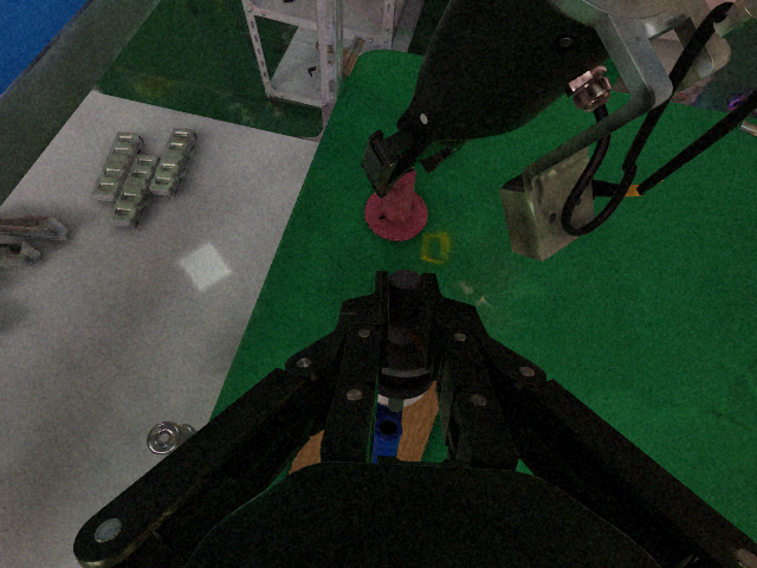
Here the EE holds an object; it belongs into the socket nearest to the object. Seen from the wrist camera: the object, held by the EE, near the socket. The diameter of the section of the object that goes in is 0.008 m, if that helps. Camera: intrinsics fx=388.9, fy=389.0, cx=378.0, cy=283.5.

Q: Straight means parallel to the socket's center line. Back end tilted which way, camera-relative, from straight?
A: Away from the camera.
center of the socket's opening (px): (388, 427)
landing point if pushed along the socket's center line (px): (387, 440)
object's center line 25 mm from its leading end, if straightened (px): (402, 376)
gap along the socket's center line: 33.1 mm
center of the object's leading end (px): (395, 406)
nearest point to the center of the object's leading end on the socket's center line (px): (396, 393)
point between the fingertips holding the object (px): (404, 291)
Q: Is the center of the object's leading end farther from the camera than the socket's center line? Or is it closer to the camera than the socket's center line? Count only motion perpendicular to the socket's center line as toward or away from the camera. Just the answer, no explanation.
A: closer
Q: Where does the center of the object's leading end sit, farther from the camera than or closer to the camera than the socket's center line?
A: closer
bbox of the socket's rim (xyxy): [380, 420, 395, 434]
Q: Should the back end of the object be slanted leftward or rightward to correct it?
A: It should be slanted rightward.
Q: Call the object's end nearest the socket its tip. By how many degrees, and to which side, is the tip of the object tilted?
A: 6° to the right
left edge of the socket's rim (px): (380, 425)
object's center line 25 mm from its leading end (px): (398, 372)
